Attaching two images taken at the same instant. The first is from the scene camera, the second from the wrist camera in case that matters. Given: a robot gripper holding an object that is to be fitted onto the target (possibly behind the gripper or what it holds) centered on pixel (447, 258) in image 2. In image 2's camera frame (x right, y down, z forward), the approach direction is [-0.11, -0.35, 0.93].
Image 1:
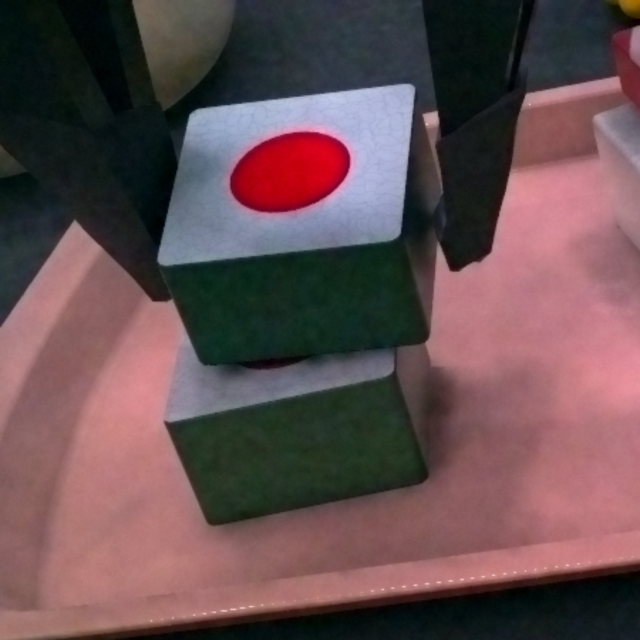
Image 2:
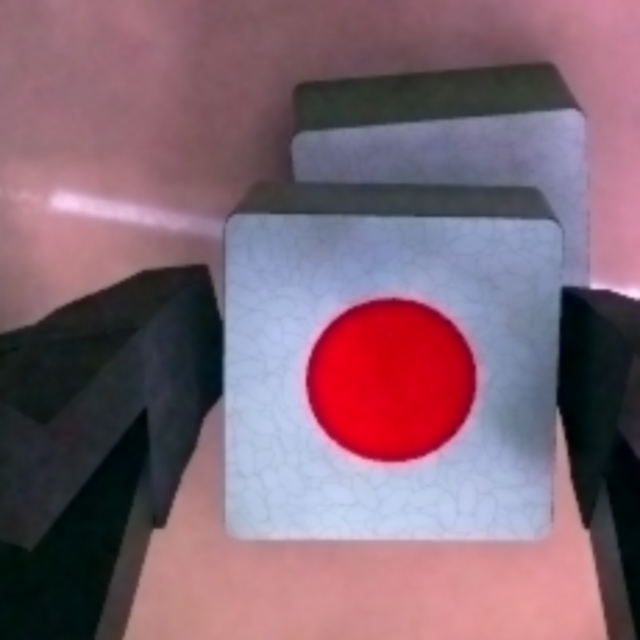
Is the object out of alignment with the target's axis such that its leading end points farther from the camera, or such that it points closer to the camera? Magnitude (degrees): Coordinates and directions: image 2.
farther, 12°
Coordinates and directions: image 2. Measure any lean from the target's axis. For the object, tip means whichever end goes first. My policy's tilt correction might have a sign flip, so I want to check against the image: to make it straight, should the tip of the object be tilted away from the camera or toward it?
The tip should be tilted toward the camera.
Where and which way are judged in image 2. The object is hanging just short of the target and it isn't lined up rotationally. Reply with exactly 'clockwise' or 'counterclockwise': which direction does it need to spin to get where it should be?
counterclockwise
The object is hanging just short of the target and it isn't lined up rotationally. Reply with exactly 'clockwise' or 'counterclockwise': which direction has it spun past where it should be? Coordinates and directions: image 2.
clockwise
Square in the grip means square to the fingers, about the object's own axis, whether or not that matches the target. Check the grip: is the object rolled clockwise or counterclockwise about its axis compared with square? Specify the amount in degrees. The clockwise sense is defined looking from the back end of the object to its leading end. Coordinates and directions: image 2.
0°
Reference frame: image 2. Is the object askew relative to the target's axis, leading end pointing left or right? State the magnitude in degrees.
right, 2°
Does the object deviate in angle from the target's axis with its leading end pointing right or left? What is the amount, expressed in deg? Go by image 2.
right, 2°
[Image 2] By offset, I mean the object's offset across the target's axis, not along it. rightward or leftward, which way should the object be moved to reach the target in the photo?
rightward
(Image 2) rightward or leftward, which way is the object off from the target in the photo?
leftward
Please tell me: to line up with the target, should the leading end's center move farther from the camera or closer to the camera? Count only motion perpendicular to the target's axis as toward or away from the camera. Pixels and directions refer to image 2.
closer
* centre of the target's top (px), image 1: [285, 333]
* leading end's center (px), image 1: [324, 275]
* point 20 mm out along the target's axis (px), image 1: [245, 223]
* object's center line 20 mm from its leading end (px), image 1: [291, 177]
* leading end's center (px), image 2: [393, 328]
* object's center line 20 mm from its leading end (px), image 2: [391, 378]
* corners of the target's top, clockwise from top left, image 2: [286, 131], [588, 105], [595, 373], [315, 401]
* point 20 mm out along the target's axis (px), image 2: [464, 331]
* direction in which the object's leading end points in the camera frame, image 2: [-0.05, -0.15, 0.99]
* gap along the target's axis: 5 mm
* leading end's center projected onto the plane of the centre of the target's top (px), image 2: [391, 310]
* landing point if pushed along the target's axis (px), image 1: [333, 302]
